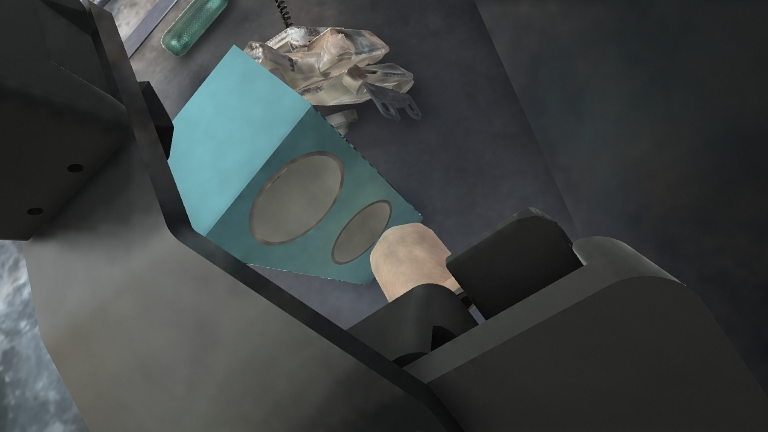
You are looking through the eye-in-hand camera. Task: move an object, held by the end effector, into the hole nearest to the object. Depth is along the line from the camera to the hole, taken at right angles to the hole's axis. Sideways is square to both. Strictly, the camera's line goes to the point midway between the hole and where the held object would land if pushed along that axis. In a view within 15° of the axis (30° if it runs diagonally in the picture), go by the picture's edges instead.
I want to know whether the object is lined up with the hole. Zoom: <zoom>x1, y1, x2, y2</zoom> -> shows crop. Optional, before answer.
<zoom>300, 130, 490, 320</zoom>
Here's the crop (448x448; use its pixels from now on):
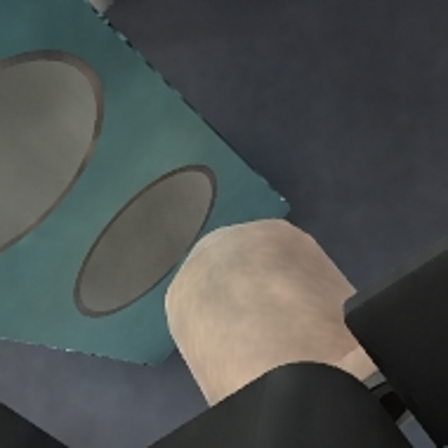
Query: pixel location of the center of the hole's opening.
(148, 243)
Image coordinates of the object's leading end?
(213, 243)
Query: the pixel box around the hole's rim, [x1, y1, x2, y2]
[80, 171, 211, 311]
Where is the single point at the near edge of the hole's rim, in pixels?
(117, 218)
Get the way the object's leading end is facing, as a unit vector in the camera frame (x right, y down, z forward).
[-0.49, -0.72, 0.49]
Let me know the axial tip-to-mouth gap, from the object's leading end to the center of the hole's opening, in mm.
9.6
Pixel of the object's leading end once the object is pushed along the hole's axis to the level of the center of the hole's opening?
(177, 212)
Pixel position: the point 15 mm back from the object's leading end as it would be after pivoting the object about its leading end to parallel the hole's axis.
(272, 295)
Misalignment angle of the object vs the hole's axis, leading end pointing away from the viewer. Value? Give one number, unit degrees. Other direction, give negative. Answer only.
6
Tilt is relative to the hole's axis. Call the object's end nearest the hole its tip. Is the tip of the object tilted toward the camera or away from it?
away
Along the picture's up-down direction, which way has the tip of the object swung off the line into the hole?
Upward
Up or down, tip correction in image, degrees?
Down 13°
